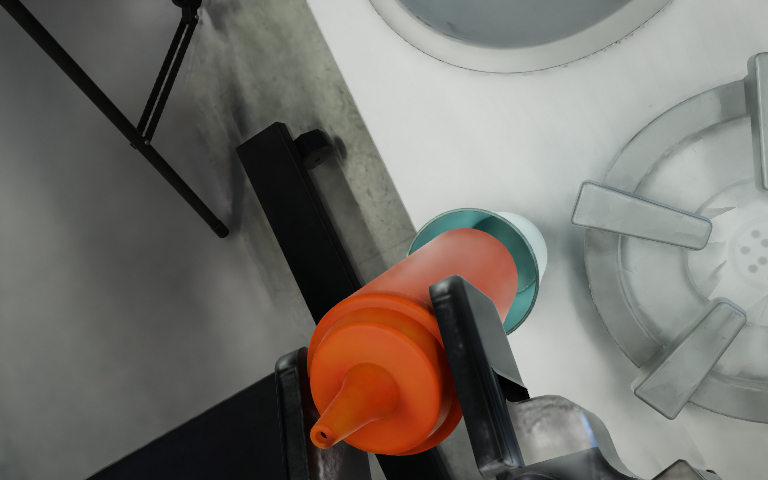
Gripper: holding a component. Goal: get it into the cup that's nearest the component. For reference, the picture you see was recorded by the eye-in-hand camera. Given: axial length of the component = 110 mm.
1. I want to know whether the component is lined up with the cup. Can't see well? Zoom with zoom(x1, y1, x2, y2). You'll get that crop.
zoom(230, 140, 560, 470)
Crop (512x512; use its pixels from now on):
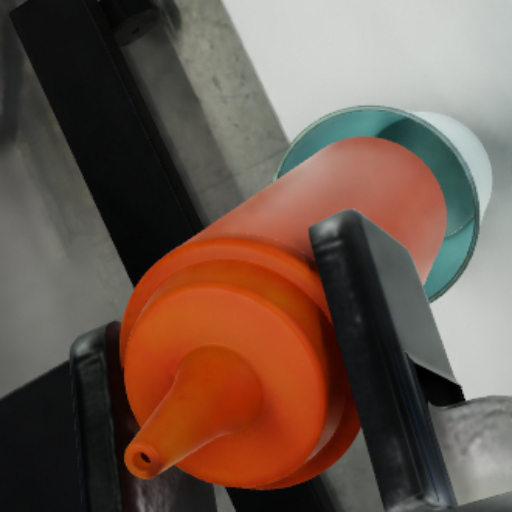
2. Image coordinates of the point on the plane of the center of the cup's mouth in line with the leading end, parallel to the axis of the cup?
(370, 210)
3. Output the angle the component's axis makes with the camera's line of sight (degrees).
18°
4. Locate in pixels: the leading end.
(367, 212)
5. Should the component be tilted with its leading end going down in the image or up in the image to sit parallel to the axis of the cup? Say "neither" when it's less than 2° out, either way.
Down
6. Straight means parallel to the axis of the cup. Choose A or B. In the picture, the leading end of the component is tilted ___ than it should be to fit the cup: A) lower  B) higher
B
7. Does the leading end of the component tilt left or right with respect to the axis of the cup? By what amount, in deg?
Left, 2°
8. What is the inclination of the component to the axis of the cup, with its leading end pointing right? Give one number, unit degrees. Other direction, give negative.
-2
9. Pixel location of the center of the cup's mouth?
(369, 212)
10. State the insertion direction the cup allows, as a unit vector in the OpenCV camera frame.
[0.36, -0.09, 0.93]
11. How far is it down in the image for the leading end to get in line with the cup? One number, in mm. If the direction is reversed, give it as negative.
+0.3
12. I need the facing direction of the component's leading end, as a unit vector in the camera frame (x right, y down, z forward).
[0.33, -0.18, 0.93]
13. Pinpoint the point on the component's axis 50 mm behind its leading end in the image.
(306, 285)
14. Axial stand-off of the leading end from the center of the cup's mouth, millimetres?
3.1 mm
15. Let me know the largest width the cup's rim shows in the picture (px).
206 px
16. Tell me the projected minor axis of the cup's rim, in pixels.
196 px
